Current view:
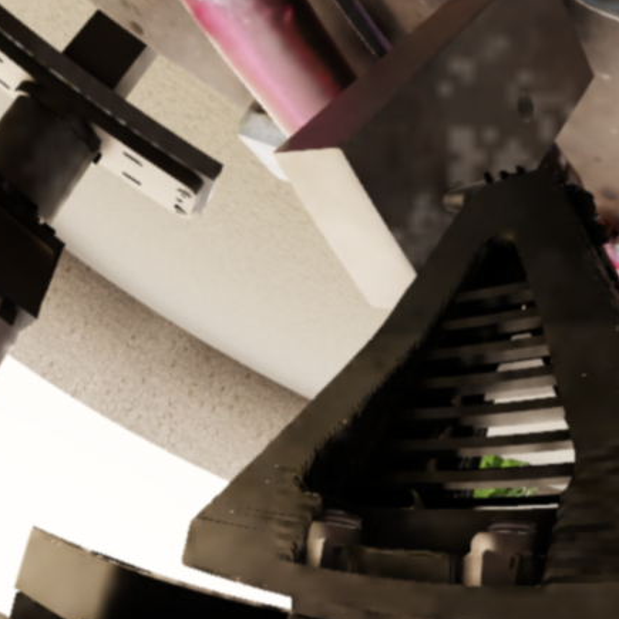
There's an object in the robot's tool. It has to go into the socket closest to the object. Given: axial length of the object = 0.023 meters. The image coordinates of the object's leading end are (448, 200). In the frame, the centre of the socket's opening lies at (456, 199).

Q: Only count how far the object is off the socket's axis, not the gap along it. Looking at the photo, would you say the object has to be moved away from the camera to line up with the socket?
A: Yes
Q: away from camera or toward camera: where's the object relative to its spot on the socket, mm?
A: toward camera, 3.5 mm
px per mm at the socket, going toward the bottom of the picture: 5.1
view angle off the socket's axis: 50.8°
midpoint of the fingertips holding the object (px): (526, 187)
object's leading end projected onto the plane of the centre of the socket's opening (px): (445, 200)
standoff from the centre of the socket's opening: 0.8 mm
